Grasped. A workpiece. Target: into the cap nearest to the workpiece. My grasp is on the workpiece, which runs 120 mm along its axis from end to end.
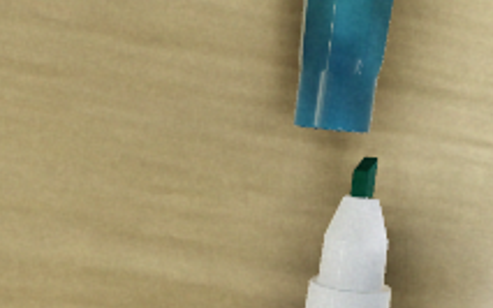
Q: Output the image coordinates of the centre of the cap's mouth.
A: [331, 129]
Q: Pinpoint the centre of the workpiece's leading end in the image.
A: [368, 156]
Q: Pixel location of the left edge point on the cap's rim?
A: [297, 126]
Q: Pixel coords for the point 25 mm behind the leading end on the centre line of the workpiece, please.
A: [351, 285]
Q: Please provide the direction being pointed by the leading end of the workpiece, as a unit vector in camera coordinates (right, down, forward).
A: [0.09, -0.97, -0.25]
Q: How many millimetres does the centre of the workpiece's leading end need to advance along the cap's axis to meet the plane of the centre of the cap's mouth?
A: 4.3 mm
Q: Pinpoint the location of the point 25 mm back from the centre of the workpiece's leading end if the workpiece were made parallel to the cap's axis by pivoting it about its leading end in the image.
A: [350, 286]
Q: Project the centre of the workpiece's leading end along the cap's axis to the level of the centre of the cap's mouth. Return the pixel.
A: [371, 133]
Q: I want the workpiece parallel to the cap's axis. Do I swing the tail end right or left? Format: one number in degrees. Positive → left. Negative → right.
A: 1
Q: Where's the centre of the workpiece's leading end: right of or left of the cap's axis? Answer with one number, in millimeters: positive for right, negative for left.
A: 7.7
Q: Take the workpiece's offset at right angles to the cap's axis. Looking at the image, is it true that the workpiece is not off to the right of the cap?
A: No
